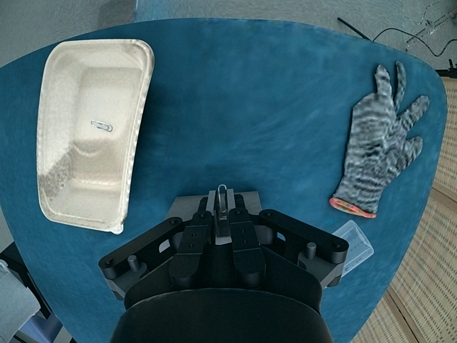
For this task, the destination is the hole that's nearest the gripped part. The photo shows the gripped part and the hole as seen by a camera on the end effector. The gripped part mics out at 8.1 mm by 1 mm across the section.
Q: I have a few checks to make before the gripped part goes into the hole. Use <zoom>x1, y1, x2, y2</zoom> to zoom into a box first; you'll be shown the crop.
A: <zoom>170, 160, 270, 260</zoom>
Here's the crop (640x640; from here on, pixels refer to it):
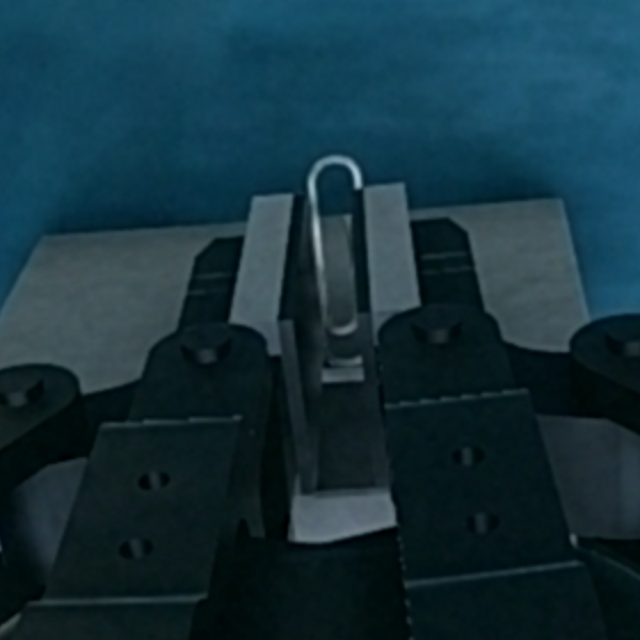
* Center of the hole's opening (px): (340, 374)
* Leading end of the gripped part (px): (350, 366)
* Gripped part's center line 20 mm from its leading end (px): (336, 229)
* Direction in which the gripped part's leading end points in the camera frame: [0.09, 0.95, 0.30]
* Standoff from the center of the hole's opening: 1.1 mm
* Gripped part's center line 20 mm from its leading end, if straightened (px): (334, 231)
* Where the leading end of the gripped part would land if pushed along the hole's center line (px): (351, 372)
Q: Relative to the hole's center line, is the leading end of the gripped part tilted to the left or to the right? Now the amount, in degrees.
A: 1° left
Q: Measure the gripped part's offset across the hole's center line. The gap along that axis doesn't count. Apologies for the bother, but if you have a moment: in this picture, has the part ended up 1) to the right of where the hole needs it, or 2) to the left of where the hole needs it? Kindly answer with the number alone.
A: 1
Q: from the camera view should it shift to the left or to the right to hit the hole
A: to the left
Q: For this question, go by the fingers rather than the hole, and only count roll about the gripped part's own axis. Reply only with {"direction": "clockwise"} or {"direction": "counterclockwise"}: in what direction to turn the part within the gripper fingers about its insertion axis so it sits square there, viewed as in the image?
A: {"direction": "clockwise"}
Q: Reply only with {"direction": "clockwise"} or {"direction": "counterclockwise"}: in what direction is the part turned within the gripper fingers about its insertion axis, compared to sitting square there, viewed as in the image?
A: {"direction": "counterclockwise"}
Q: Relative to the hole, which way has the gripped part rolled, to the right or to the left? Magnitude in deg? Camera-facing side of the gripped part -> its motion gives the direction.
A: 17° right
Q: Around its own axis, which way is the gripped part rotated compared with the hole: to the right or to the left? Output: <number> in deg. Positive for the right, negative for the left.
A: 17
